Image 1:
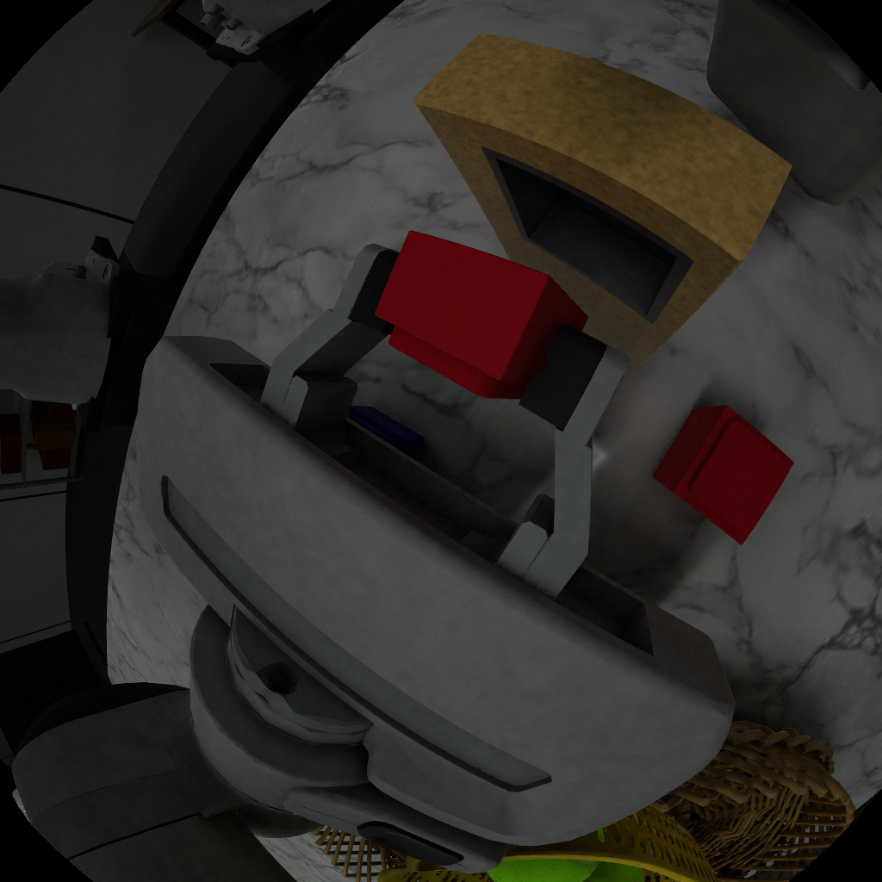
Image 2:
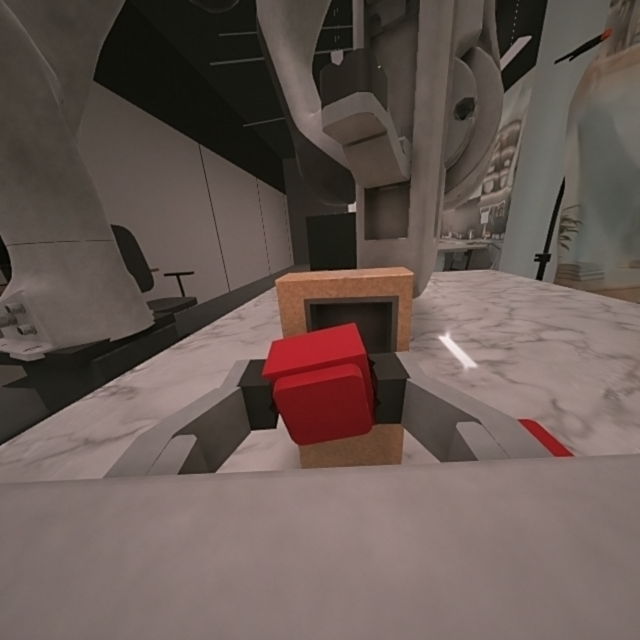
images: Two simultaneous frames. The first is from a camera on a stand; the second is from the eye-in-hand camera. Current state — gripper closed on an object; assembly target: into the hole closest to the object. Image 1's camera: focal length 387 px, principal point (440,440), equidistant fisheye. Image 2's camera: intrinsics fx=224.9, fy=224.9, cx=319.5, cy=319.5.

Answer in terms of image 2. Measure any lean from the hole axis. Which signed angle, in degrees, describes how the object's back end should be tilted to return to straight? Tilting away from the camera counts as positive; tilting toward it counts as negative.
-5.6°

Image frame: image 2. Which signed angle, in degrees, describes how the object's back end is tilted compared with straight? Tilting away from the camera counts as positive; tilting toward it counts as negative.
+5.6°

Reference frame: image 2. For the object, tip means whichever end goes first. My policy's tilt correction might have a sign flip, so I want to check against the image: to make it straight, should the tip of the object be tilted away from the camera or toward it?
The tip should be tilted away from the camera.

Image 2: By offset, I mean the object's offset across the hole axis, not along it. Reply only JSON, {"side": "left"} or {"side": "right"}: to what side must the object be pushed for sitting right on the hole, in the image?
{"side": "right"}

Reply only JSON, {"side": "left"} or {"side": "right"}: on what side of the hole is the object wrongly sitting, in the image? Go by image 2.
{"side": "left"}

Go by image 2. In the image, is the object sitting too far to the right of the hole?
No

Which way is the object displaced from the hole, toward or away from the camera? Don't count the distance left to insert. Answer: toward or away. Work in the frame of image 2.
away

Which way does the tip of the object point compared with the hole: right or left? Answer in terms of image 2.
Left

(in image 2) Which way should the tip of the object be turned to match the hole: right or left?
Right

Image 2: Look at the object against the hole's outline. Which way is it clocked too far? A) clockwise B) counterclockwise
B

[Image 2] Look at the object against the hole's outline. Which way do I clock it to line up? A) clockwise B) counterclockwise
A

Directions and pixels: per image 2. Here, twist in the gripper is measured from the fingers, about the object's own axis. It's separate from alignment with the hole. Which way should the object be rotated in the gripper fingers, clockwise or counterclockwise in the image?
Clockwise

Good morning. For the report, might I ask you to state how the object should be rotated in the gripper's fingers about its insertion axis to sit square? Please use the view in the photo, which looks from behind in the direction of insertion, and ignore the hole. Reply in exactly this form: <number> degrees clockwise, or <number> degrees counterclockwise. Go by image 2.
10.6 degrees clockwise
